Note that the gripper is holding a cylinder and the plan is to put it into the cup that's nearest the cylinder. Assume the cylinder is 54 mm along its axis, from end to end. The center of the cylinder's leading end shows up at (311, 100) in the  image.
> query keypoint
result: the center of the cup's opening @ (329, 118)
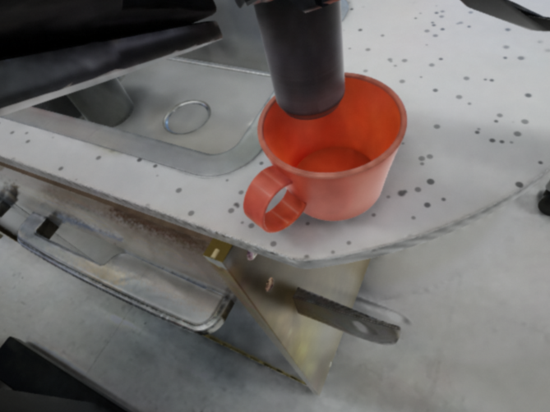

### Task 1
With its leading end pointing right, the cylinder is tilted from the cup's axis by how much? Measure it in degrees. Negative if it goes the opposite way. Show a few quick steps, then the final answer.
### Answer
Leading end at (311, 100)
30 mm back along its center line: (300, 26)
If it were straight, that would be at (302, 28)
The difference has a component of 1.5 px left
At about 3.0 px/mm, that's 1.5 / 3.0 = 0.5 mm
Its top leans asin(0.5 / 30) = 1° that way, so its leading end points right
Answer: 1
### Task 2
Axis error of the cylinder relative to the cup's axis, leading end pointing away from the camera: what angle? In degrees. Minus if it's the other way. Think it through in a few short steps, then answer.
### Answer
If it were straight, the cylinder would be seen about 51° from end-on
It's seen about 53° from end-on
Its top leans 53 - 51 = 2° away from the camera, so its leading end points toward the camera
Answer: -2
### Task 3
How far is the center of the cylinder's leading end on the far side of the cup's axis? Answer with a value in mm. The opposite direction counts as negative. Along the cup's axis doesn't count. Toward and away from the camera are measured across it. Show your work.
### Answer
Leading end at (311, 100), cup at (329, 118)
Gap along the axis ≈ 2.2 mm
Pushed straight in, it lands at (311, 104)
Its miss has a component of 15.9 px away from the camera
Scale that way ≈ 1.71 px/mm
Offset = 15.9 / 1.71 = 9.3 mm
Answer: 9.3
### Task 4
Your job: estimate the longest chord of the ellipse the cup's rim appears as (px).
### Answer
139 px
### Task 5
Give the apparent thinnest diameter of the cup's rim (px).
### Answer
96 px
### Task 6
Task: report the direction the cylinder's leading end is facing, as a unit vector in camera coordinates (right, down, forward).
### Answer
[0.16, 0.58, 0.80]
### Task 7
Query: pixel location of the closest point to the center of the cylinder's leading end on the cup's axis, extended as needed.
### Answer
(329, 114)
